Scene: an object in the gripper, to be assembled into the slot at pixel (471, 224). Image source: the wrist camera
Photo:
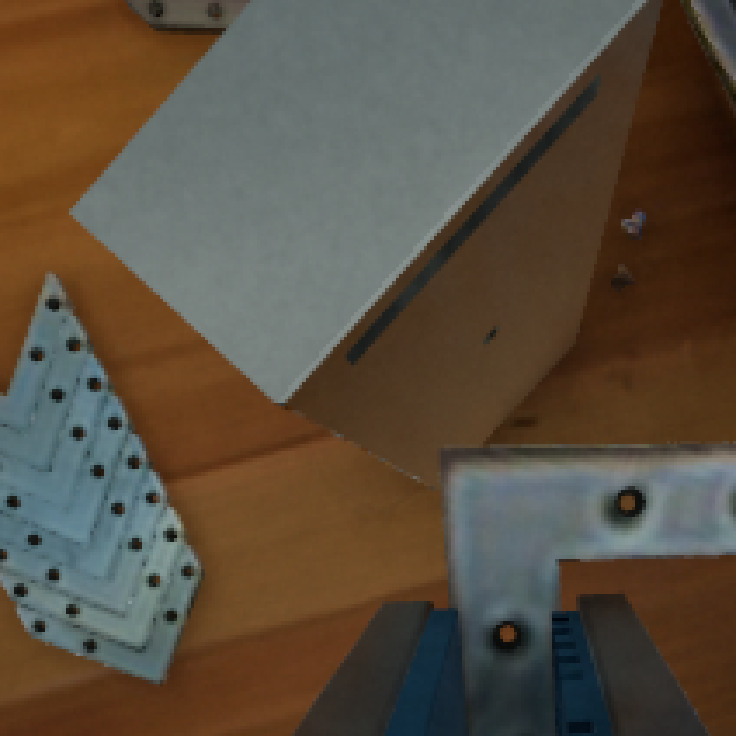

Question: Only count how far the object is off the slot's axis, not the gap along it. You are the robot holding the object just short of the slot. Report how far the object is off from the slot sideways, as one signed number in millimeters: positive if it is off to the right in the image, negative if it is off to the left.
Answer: -20 mm
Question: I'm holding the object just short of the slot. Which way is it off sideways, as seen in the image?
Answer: Left.
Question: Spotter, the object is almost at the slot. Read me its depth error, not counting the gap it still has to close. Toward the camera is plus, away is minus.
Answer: +5 mm
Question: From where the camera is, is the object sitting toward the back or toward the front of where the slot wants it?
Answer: front
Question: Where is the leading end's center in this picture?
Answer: (438, 448)
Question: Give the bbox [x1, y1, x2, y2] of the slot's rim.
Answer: [343, 71, 601, 365]
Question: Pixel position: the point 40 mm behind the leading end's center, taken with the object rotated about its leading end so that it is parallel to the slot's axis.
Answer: (681, 682)
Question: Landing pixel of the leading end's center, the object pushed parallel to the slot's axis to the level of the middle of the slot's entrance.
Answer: (342, 355)
